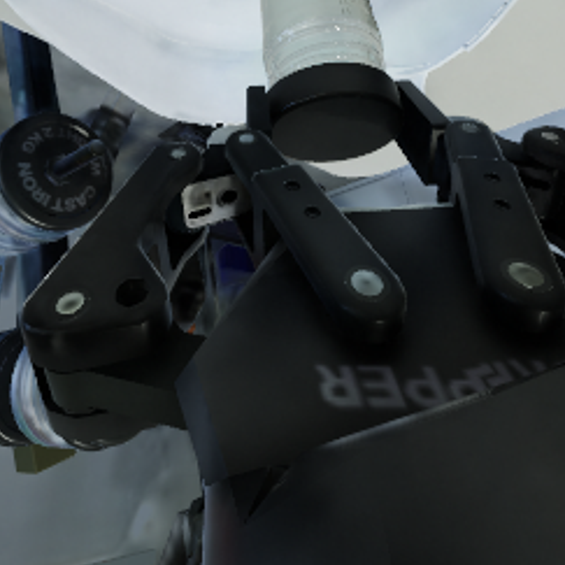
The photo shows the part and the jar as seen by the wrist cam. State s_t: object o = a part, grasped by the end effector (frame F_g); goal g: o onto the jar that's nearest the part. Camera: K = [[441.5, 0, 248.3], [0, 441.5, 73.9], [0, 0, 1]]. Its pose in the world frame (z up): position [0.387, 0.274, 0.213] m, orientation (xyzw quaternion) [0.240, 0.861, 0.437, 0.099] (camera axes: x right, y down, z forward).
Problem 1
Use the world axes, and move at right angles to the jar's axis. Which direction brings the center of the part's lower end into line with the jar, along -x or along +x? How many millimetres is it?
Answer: 0.4 mm -x
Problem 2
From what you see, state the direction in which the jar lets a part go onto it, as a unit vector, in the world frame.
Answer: [0.00, 0.00, -1.00]
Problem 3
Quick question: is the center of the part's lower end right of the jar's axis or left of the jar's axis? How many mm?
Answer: 0.6 mm left
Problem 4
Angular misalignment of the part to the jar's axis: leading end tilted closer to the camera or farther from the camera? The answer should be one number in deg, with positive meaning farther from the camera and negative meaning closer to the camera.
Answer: 0
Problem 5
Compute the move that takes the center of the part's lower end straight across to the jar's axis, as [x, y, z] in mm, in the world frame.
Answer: [-0.4, 0.9, 0.0]
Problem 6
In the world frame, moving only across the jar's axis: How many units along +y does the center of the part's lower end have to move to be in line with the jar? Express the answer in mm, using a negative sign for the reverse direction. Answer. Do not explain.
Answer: 0.9
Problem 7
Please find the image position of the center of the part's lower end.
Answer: x=328, y=102
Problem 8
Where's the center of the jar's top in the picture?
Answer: x=328, y=91
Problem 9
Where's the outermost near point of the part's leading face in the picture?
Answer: x=321, y=62
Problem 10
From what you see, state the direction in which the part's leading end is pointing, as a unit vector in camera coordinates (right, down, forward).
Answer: [-0.03, -0.80, 0.60]
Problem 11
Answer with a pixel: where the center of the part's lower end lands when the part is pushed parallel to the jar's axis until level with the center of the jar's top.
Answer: x=326, y=90
